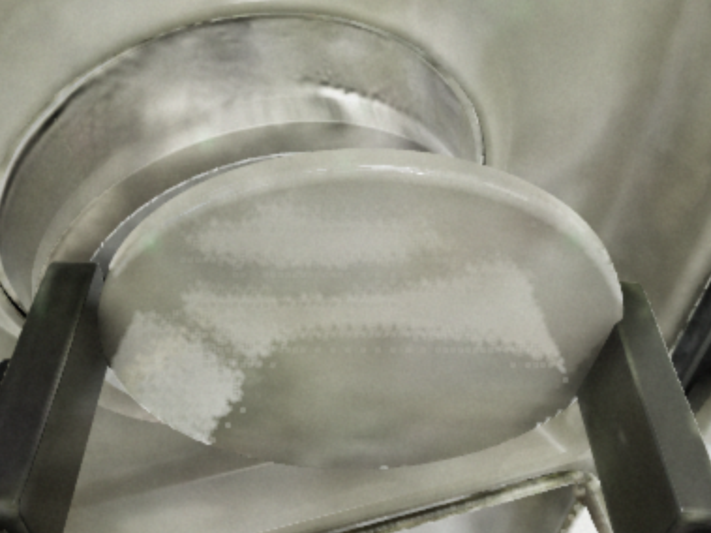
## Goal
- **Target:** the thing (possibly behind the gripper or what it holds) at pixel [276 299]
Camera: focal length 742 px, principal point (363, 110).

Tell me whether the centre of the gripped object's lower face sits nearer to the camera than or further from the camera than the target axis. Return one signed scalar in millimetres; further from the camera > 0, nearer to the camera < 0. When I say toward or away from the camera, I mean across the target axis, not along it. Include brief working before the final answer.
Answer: Leading end at (361, 328), target at (276, 299)
Gap along the axis ≈ 14.7 mm
Pushed straight on, it lands at (338, 261)
Its miss has a component of 17.1 px nearer to the camera
Scale that way ≈ 3.53 px/mm
Offset = 17.1 / 3.53 = 4.8 mm
So: -4.8
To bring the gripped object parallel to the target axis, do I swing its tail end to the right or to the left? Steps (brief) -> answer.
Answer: Leading end at (361, 328)
10 mm back along its center line: (362, 386)
If it were straight, that would be at (379, 382)
The difference has a component of 17.4 px to the left
At about 6.58 px/mm, that's 17.4 / 6.58 = 2.6 mm
Its tail end leans asin(2.6 / 10) = 15° that way, so its leading end points to the right
So: Right
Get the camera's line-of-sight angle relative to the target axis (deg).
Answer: 52°
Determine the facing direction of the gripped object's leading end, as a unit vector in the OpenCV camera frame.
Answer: [-0.02, -0.65, 0.76]
